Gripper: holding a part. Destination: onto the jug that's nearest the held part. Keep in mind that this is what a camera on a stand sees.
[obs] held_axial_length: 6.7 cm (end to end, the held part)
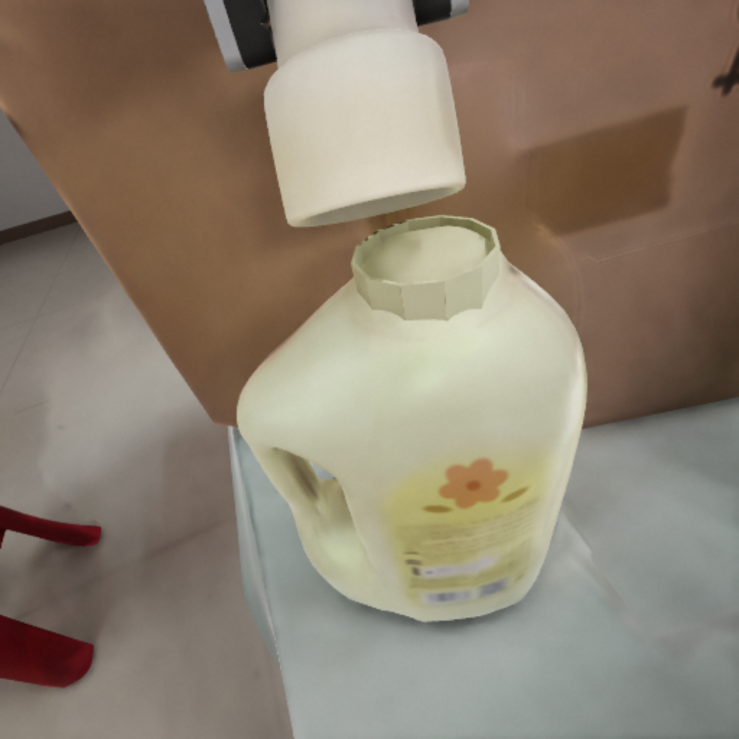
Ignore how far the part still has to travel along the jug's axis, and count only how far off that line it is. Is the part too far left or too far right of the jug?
left

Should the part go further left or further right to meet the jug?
right

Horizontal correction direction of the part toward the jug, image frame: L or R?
R

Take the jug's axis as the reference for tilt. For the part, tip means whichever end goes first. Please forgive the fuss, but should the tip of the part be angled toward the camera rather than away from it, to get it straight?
No

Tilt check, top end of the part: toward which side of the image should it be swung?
Right

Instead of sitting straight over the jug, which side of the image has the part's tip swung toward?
Right

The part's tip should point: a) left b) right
a
